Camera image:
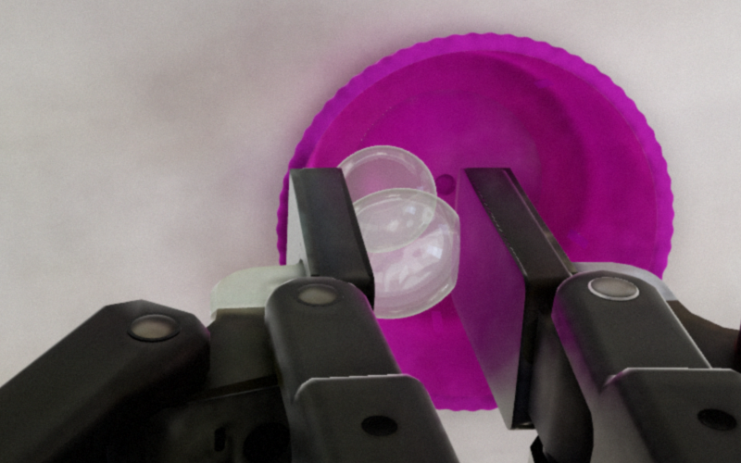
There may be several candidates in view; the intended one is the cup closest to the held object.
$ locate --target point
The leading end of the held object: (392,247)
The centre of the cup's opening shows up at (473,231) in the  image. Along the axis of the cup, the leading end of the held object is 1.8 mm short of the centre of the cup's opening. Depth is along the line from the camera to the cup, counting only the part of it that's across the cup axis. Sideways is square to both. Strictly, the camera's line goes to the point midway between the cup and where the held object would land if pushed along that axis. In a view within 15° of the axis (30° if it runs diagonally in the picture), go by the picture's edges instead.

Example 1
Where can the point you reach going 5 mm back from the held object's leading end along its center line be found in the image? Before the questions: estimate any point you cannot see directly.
(397,262)

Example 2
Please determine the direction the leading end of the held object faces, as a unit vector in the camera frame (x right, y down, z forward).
[-0.02, -0.43, 0.90]

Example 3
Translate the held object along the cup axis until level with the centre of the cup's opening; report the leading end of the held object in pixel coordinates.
(391,243)

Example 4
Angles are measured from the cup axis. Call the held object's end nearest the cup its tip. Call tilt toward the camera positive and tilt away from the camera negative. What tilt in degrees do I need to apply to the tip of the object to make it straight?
-11°

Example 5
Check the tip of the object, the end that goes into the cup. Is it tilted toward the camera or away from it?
Toward the camera
